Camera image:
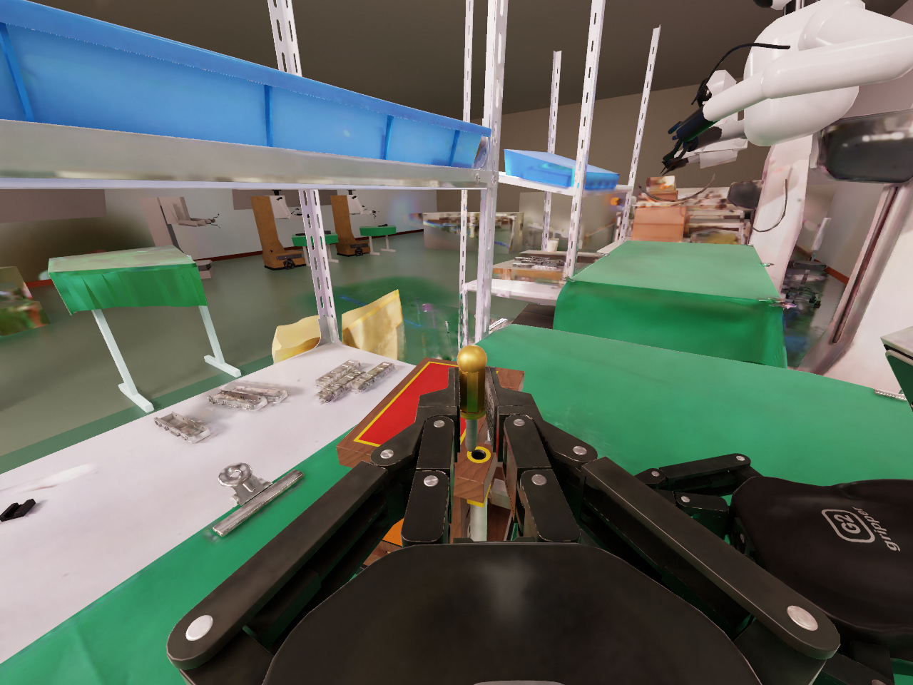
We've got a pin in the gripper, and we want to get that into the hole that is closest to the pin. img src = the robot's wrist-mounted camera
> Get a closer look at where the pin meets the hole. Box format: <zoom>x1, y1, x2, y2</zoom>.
<zoom>410, 390, 510, 490</zoom>
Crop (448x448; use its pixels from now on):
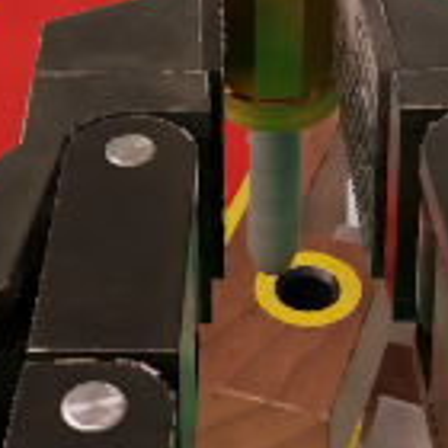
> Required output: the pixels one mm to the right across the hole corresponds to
8.2
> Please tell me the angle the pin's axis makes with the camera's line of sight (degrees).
48.1°
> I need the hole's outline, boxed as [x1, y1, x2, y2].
[278, 267, 337, 308]
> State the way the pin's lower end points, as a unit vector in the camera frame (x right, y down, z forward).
[0.01, 0.91, 0.42]
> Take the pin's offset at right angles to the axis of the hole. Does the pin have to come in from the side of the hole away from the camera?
No
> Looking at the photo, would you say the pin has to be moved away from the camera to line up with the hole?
Yes
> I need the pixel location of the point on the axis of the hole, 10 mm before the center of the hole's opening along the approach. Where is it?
[308, 221]
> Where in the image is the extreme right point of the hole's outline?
[337, 288]
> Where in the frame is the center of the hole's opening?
[307, 287]
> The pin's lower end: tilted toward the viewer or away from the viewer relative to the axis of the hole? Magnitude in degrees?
away, 1.4°
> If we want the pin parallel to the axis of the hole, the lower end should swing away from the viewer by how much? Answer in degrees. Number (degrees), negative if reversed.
-1.4
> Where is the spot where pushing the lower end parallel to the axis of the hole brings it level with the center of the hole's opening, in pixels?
[273, 319]
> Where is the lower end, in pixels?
[273, 265]
